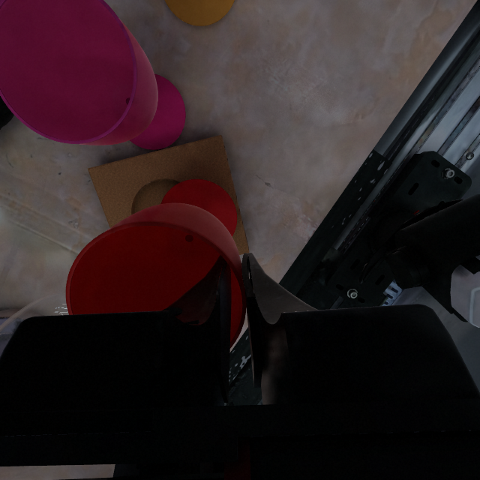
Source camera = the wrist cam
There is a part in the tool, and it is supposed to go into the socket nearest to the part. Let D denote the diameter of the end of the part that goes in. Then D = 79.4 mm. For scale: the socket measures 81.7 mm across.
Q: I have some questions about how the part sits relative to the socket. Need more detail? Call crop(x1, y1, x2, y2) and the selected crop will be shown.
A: crop(90, 100, 310, 320)
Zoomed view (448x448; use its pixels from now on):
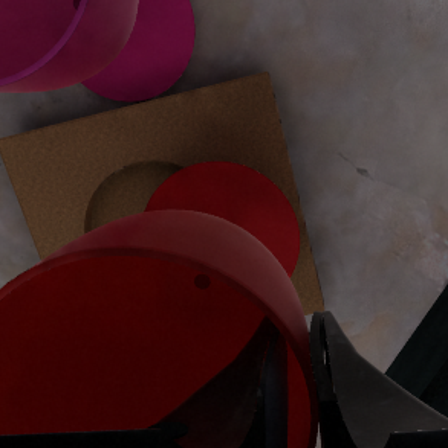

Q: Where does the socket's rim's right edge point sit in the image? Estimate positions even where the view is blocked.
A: [231, 234]

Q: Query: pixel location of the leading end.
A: [221, 240]

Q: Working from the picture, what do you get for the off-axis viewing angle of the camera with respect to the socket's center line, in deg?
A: 18°

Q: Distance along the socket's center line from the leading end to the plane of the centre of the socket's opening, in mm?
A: Can't tell exactly from this far: about 14 to 48 mm. A closer look would help.

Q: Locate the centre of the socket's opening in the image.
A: [158, 234]

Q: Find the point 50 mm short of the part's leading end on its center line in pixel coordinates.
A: [207, 270]

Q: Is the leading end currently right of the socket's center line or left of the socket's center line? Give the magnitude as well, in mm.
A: right, 39.5 mm

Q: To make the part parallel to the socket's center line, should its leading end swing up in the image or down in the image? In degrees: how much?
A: down, 3°

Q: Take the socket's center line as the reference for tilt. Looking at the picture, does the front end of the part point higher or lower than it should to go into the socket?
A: higher

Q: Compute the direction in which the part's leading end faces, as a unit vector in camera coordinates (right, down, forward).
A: [-0.03, -0.32, 0.95]

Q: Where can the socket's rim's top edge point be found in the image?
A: [152, 160]

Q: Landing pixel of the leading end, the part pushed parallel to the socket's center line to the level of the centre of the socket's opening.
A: [228, 228]

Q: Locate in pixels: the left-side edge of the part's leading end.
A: [141, 241]

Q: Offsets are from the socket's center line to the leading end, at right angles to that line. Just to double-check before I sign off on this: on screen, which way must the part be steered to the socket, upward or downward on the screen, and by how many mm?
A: Downward, 3.4 mm

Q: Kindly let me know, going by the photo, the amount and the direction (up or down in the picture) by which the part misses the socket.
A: Up, 3.4 mm
